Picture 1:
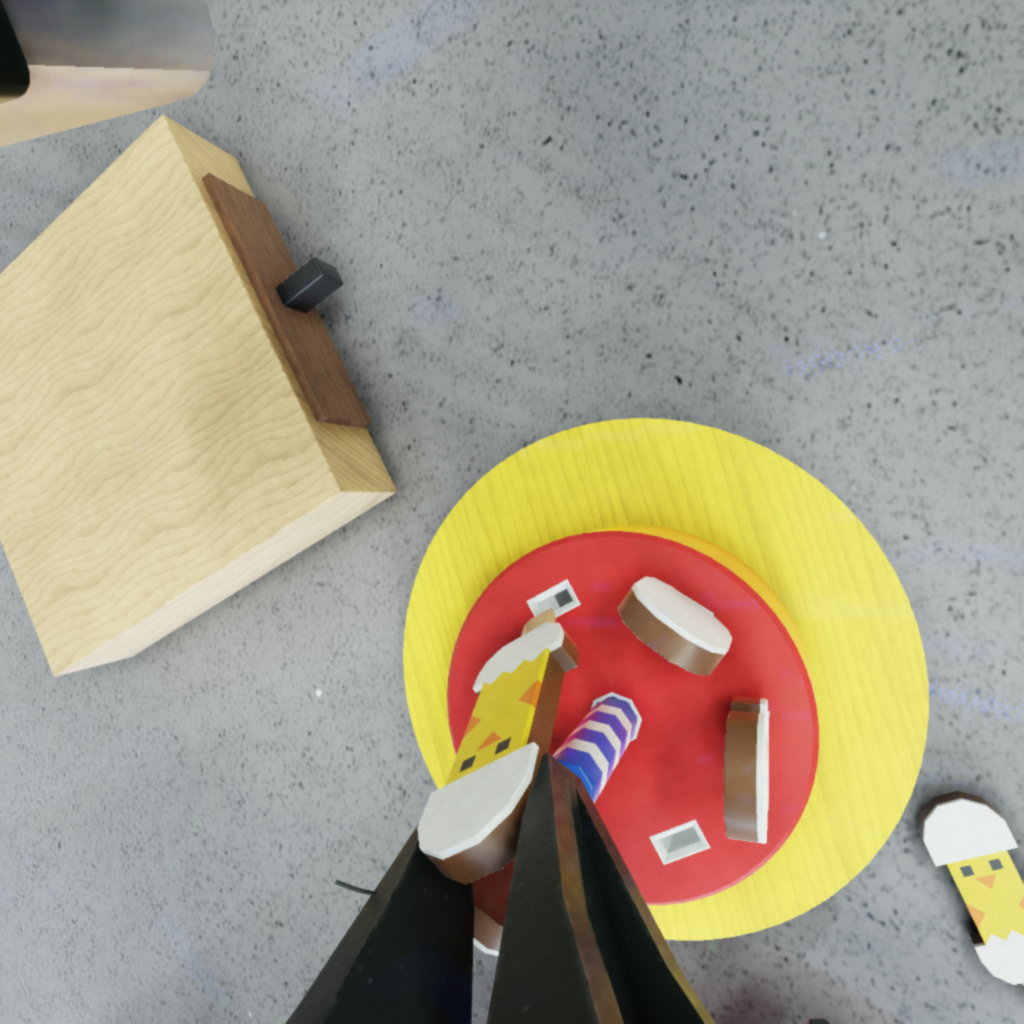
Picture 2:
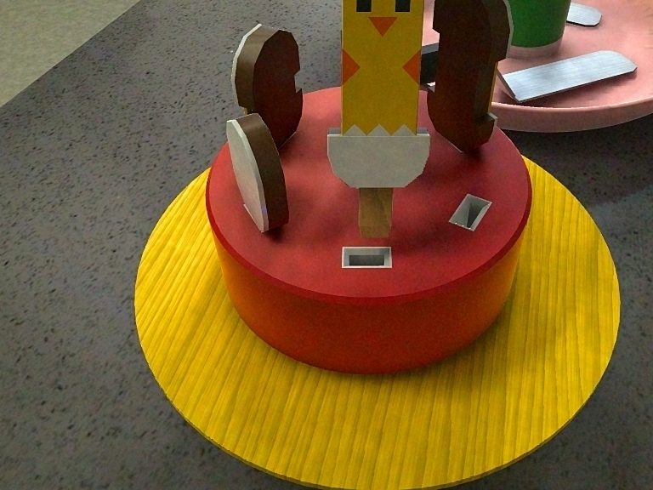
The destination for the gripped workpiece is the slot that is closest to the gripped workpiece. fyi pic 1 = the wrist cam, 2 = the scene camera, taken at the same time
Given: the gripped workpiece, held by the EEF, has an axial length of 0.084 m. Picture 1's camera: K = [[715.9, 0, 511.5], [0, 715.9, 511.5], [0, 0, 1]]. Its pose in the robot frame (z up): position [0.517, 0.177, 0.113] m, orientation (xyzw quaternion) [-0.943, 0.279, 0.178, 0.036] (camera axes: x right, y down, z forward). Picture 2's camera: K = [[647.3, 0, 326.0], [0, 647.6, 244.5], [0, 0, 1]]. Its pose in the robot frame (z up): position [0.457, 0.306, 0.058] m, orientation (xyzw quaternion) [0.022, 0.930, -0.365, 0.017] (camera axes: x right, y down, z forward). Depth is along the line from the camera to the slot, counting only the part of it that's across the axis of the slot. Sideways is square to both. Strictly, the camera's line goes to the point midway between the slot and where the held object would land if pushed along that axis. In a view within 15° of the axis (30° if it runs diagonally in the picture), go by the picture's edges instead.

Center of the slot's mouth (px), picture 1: (553, 602)
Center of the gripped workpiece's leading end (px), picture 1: (542, 615)
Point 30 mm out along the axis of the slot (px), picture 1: (516, 621)
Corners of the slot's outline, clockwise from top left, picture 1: (531, 602), (565, 584), (575, 602), (540, 621)
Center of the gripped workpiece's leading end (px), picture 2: (374, 237)
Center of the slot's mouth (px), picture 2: (366, 257)
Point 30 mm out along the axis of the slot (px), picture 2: (366, 177)
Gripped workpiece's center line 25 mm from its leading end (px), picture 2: (377, 150)
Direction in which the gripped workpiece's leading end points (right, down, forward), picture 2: [0.00, 0.90, 0.43]
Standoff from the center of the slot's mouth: 6.6 mm
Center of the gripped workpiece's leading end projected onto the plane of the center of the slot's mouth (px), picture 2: (374, 253)
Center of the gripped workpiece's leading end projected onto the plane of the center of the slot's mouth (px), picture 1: (549, 611)

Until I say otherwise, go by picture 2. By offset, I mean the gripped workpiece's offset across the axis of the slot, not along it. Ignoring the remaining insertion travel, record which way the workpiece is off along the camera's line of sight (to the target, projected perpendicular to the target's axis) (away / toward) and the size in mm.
Away, 1.6 mm

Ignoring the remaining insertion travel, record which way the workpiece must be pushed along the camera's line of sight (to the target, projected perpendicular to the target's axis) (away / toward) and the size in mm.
Toward, 1.6 mm

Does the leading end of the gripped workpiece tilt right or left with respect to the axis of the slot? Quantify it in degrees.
1° left

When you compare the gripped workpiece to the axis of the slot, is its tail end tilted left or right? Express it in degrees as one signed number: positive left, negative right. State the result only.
-1

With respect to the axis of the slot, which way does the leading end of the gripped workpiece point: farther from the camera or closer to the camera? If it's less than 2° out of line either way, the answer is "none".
Closer

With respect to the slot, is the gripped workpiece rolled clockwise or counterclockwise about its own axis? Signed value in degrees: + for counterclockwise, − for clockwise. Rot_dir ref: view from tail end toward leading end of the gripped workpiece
2

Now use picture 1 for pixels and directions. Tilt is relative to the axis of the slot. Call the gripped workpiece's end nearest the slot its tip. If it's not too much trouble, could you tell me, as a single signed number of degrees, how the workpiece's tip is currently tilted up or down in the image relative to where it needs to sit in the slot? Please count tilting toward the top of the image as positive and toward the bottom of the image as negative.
+22°

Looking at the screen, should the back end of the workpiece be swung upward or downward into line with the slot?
upward

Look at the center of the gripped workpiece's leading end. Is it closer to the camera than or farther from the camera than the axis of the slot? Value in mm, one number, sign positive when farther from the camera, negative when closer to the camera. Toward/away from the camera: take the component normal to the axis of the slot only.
2.2

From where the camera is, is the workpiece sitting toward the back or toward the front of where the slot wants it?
back

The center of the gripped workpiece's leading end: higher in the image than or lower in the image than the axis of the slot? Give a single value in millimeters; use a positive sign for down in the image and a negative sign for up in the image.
1.6

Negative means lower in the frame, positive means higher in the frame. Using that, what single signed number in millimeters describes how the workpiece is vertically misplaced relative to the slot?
-1.6 mm
